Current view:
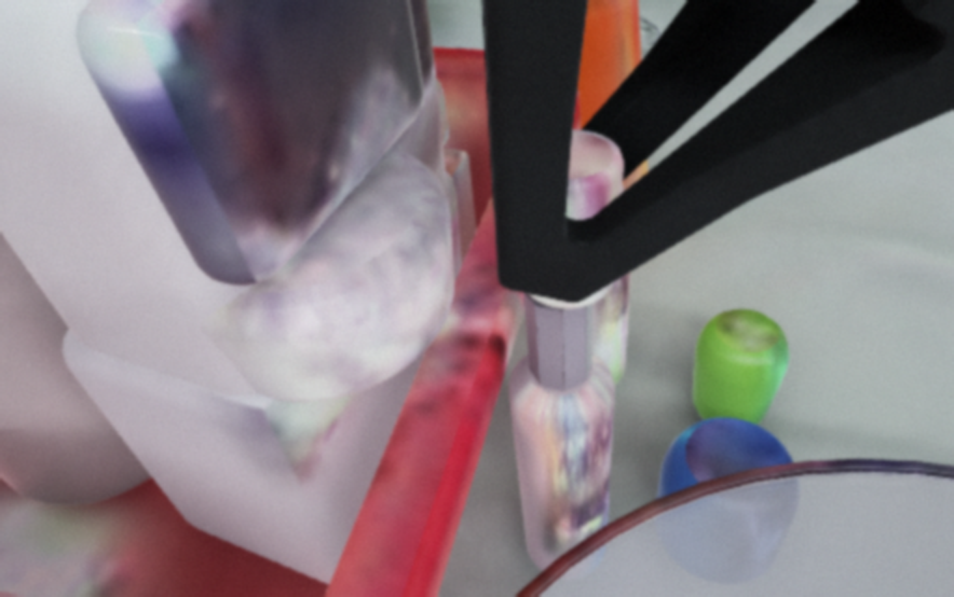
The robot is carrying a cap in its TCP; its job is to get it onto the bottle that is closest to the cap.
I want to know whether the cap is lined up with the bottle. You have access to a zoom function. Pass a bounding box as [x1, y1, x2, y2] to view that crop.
[440, 140, 680, 380]
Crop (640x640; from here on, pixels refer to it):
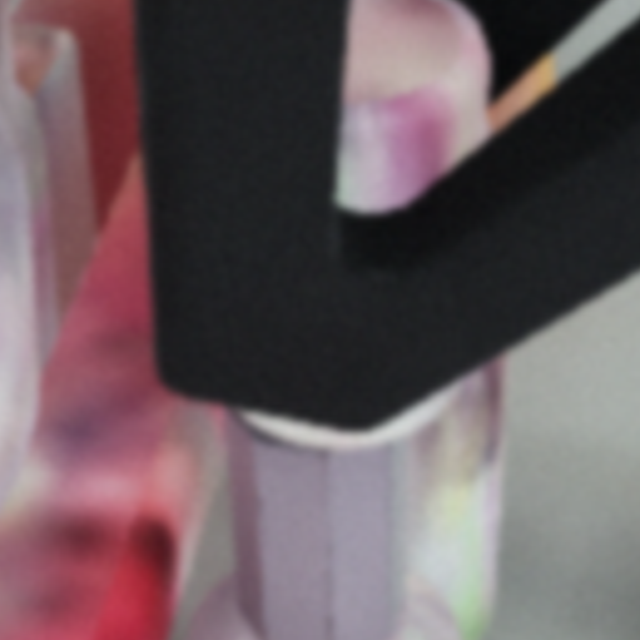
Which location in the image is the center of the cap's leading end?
x=338, y=369
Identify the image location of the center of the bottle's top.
x=315, y=389
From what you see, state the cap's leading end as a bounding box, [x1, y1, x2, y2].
[214, 290, 463, 456]
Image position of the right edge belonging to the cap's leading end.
x=464, y=368
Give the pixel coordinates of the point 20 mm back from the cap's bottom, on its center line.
x=342, y=123
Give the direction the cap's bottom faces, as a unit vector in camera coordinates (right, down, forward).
[0.07, 0.72, 0.69]
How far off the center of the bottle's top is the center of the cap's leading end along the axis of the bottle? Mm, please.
2.6 mm
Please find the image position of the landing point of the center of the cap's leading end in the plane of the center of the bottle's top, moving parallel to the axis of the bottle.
x=338, y=397
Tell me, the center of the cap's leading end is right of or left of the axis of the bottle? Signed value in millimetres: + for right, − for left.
1.6
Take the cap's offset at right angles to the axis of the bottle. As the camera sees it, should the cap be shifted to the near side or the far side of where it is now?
the far side
